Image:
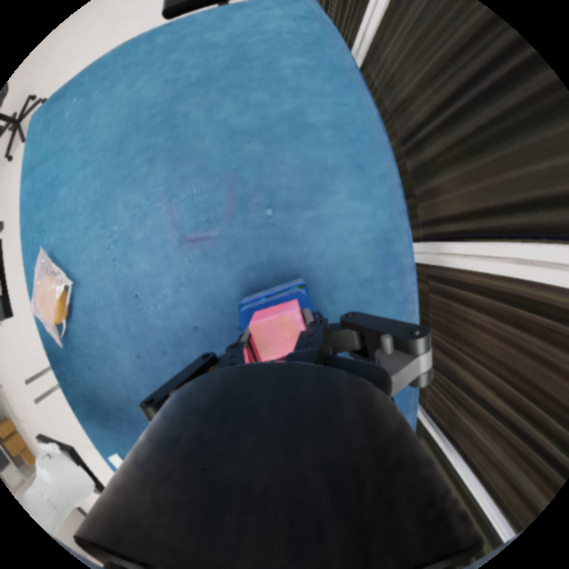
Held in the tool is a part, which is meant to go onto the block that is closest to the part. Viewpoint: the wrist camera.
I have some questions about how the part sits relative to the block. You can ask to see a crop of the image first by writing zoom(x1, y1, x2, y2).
zoom(170, 250, 350, 430)
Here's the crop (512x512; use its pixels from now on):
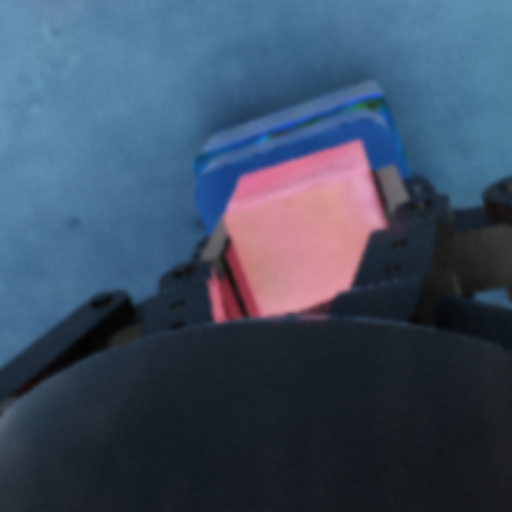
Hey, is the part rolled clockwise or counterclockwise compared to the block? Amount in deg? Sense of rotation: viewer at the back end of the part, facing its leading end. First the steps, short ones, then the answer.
Across its leading end, its midline runs from [259, 232] to [378, 196]
Matched to the block, that would run from [260, 234] to [378, 195]
So it's rolled about 2° clockwise
Final answer: clockwise, 2°
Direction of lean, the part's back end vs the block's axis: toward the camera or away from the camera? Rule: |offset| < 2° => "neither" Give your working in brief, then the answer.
If it were straight, the part would be seen about 19° from end-on
It's seen about 19° from end-on
Its back end leans 19 - 19 = 0°
Final answer: neither
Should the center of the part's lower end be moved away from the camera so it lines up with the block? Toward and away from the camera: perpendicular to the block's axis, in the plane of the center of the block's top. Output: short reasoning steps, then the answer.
Leading end at [318, 215], block at [318, 240]
Gap along the axis ≈ 2.5 mm
Pushed straight on, it lands at [319, 212]
Its miss has a component of 28.6 px toward the camera
Scale that way ≈ 3.25 px/mm
Offset = 28.6 / 3.25 = 8.8 mm
Final answer: yes
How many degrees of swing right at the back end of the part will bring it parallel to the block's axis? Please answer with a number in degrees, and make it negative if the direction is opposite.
-1
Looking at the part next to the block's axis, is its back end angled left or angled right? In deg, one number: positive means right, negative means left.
+1
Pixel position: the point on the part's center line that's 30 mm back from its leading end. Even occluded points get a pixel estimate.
[318, 254]
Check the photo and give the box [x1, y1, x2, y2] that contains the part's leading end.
[239, 138, 395, 285]
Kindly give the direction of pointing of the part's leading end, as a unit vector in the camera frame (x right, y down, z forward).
[0.00, -0.15, 0.99]
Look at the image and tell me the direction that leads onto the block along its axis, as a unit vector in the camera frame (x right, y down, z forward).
[0.01, -0.15, 0.99]
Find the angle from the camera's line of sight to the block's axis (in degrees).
21°
